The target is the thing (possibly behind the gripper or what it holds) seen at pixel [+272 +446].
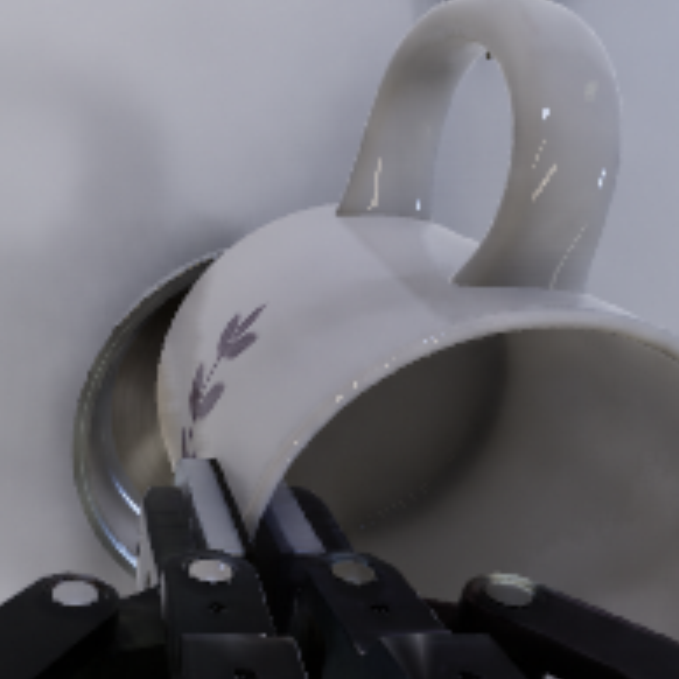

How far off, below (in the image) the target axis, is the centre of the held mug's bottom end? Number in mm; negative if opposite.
-16.3
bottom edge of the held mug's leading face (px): (307, 537)
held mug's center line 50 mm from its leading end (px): (397, 462)
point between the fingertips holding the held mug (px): (215, 509)
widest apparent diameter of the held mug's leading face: 362 px
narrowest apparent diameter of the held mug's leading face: 316 px
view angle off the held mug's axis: 23.8 degrees
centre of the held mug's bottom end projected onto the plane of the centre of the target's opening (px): (327, 382)
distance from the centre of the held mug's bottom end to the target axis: 20.0 mm
